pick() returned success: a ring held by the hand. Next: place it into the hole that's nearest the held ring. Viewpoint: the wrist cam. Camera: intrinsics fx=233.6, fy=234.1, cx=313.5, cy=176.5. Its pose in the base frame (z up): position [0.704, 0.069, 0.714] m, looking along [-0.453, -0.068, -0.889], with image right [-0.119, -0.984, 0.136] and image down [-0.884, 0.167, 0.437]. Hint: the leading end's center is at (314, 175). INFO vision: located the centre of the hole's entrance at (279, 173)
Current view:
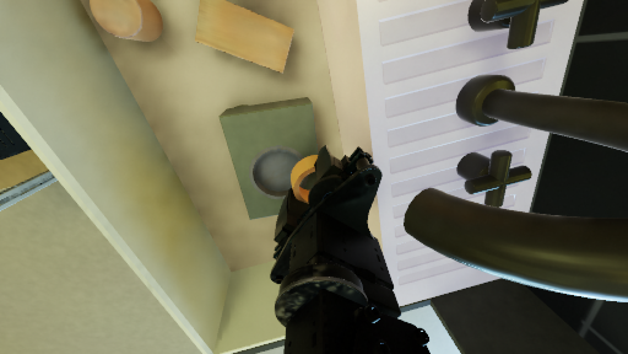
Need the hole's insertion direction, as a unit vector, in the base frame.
[0.00, 0.00, -1.00]
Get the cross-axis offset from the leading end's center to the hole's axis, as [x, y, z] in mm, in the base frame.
[2.1, 29.1, 0.0]
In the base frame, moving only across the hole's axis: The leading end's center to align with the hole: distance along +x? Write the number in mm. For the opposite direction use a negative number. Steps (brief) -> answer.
Move right ≈ -29.2 mm, along [-0.01, -1.00, 0.00]
Move to the far side ≈ -1.9 mm, along [-1.00, 0.01, 0.00]
x: -29.2 × -0.01 + -1.9 × -1.0 = 2.2 mm
Answer: 2.2
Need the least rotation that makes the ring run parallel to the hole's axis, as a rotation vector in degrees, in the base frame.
[-4, 12, 0]
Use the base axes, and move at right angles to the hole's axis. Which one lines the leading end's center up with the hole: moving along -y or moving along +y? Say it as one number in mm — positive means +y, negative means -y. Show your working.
Move right ≈ -29.2 mm, along [-0.01, -1.00, 0.00]
Move to the far side ≈ -1.9 mm, along [-1.00, 0.01, 0.00]
y: -29.2 × -1.0 + -1.9 × 0.01 = 29.2 mm
Answer: 29.2
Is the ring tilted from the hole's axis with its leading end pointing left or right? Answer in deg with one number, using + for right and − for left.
-4
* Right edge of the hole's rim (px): (305, 169)
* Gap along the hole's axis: 10.1 mm
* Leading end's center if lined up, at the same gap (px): (279, 179)
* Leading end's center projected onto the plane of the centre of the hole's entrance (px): (313, 170)
